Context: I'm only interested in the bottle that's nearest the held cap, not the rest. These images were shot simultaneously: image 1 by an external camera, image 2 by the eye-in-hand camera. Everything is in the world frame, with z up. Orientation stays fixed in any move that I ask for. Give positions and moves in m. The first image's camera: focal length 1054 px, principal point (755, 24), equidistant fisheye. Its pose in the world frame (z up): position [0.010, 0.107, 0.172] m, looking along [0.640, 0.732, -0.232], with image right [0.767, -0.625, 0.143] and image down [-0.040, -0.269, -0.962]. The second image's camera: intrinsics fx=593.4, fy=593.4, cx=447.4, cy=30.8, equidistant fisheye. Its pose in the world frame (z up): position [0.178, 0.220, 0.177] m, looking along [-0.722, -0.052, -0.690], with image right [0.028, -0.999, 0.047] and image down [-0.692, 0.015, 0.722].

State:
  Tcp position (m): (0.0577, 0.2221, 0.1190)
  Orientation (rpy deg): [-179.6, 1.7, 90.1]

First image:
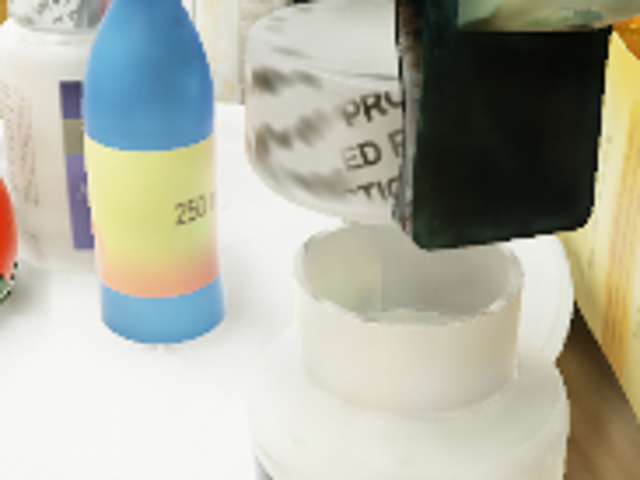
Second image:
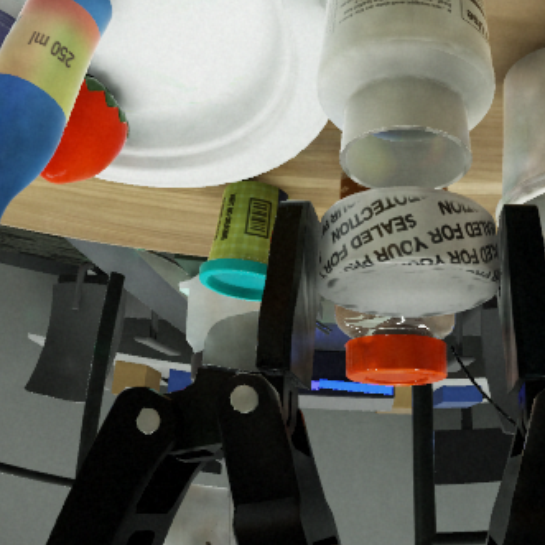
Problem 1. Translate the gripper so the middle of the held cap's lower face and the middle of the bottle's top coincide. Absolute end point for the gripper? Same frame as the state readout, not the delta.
(0.0599, 0.2224, 0.1042)
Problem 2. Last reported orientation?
[-179.6, 1.7, 90.1]
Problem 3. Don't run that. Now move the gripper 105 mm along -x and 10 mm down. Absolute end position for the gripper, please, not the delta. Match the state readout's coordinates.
(-0.0473, 0.2221, 0.1090)
